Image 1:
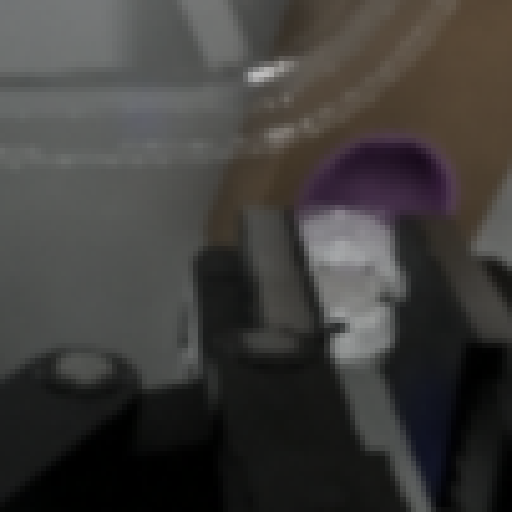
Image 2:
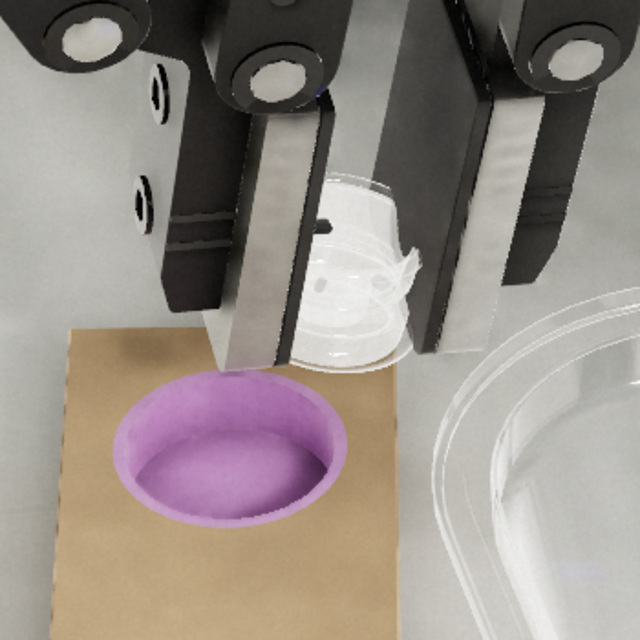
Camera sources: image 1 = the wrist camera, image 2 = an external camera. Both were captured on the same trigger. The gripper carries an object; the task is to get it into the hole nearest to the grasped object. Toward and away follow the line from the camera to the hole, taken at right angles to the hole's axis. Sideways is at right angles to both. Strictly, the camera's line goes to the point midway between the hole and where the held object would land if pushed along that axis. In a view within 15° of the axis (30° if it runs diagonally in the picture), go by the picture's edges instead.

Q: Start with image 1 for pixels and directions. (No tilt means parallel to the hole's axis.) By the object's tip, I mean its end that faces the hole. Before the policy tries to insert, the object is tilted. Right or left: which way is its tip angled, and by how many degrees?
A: Right, 12.3 degrees

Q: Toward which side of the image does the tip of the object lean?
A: Right

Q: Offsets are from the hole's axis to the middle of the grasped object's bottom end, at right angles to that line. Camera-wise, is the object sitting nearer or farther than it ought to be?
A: nearer
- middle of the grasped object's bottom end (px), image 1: (339, 258)
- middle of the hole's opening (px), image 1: (376, 207)
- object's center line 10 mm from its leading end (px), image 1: (343, 304)
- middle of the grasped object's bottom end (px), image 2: (323, 322)
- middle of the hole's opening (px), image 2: (230, 446)
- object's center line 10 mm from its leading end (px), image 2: (340, 239)
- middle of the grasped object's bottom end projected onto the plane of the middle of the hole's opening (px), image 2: (327, 438)
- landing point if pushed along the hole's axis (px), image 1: (311, 200)

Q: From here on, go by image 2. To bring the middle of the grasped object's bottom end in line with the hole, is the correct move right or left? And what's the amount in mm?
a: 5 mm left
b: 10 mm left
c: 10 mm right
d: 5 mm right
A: b

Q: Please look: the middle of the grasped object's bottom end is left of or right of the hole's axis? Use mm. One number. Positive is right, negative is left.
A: 10
